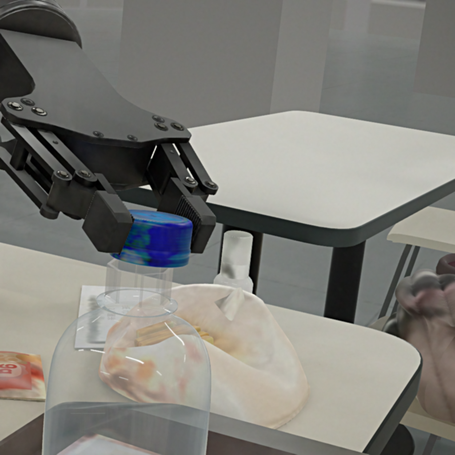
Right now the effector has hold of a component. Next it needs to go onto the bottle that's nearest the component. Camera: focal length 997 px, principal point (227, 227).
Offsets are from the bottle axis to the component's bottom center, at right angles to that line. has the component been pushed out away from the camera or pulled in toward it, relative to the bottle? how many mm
pulled in toward the camera, 2.4 mm

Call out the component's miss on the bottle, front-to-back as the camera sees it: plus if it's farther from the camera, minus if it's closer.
-2.4 mm

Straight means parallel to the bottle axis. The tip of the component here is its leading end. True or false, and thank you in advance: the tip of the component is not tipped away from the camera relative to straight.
True

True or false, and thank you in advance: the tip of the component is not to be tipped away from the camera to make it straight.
False

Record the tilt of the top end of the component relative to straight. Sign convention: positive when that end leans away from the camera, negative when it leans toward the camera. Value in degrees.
5°

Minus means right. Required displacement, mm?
3.0 mm

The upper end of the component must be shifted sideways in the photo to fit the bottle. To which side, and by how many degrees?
Left, 3°

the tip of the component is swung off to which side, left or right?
left
